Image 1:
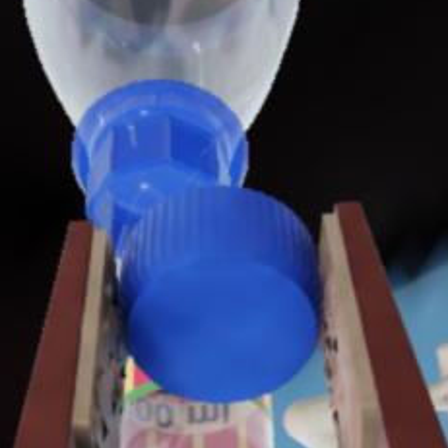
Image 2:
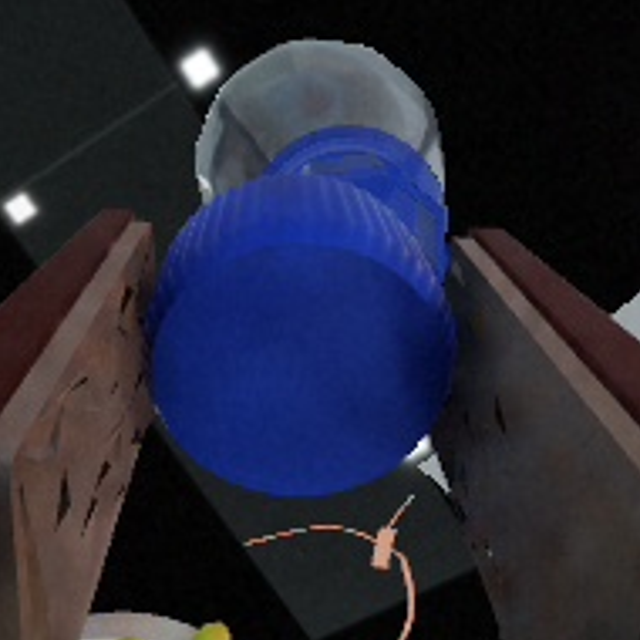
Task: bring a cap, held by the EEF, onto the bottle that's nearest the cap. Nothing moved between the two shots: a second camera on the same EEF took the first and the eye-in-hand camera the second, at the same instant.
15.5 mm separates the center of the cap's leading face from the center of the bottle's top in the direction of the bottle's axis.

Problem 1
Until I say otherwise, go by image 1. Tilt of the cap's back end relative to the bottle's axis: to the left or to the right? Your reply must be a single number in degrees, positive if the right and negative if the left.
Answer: -1
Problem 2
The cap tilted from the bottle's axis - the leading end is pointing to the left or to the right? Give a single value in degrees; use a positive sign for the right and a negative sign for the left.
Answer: 1
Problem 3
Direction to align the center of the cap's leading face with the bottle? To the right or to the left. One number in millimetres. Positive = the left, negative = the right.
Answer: 9.5
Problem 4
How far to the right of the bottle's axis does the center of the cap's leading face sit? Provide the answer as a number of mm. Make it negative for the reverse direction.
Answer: 9.5
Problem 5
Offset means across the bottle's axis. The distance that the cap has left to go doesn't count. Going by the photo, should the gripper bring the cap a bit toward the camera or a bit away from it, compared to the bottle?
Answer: A bit away from the camera, 2.1 mm.
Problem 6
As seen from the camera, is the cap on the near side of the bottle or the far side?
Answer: near
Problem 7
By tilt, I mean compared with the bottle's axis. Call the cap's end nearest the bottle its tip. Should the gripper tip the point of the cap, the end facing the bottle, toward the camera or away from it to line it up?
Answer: Toward the camera
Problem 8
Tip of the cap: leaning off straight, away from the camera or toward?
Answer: Away
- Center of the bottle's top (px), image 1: (159, 217)
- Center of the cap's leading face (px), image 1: (219, 268)
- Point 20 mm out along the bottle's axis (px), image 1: (158, 300)
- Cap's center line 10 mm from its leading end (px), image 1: (220, 308)
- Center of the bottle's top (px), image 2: (359, 253)
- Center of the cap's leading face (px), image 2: (291, 300)
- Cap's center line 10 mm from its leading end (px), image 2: (295, 345)
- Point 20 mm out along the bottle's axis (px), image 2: (384, 306)
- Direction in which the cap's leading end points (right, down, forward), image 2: [0.05, -0.36, 0.93]
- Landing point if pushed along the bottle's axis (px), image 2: (288, 261)
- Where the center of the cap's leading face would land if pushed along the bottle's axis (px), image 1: (215, 206)
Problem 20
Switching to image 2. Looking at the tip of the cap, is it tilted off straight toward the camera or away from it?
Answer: Toward
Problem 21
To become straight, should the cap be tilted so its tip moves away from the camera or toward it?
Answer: It should be tilted so its tip moves away from the camera.
